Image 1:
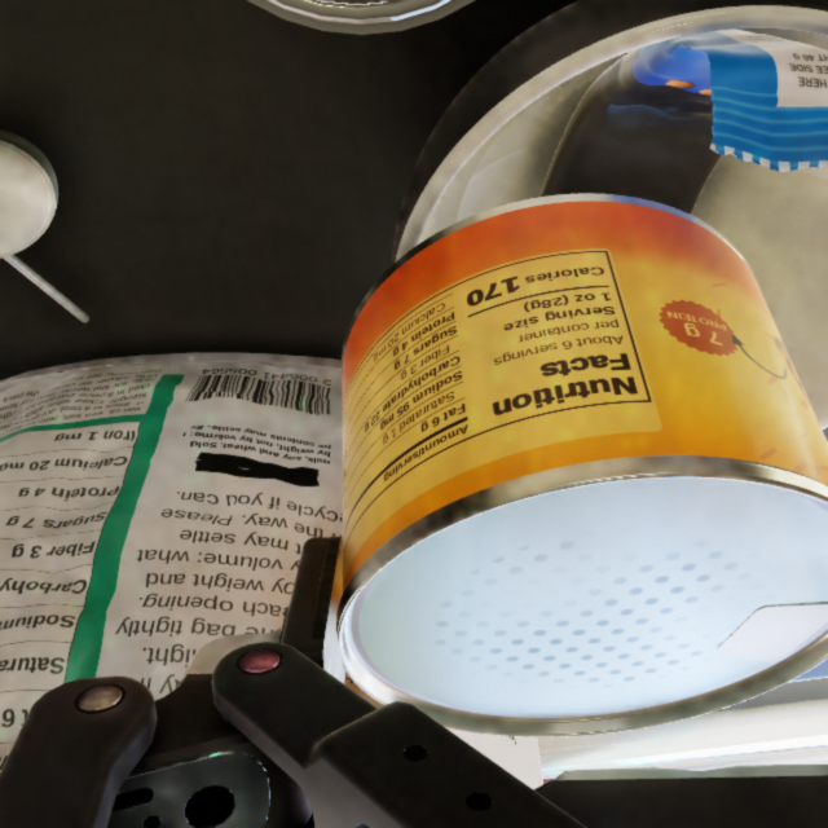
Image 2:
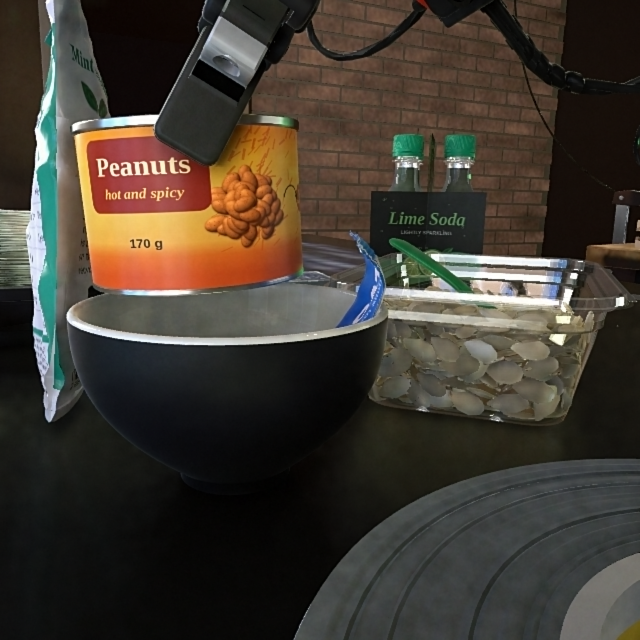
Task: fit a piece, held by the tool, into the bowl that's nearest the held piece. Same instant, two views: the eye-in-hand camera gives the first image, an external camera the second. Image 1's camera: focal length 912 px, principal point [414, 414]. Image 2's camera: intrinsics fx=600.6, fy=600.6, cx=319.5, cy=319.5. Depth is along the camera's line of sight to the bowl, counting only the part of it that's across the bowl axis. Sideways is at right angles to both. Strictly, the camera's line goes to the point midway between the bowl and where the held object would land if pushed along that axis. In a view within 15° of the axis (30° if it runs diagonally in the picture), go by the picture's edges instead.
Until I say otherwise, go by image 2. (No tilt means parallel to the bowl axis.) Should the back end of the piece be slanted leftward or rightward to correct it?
It should be slanted rightward.
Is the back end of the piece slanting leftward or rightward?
It slants leftward.
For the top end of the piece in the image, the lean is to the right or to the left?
left
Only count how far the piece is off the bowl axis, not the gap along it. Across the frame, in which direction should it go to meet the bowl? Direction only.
right
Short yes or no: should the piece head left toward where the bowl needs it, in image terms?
No
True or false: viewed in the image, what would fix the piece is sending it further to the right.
True
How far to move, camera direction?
25 mm toward the camera.
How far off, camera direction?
25 mm too far from the camera.
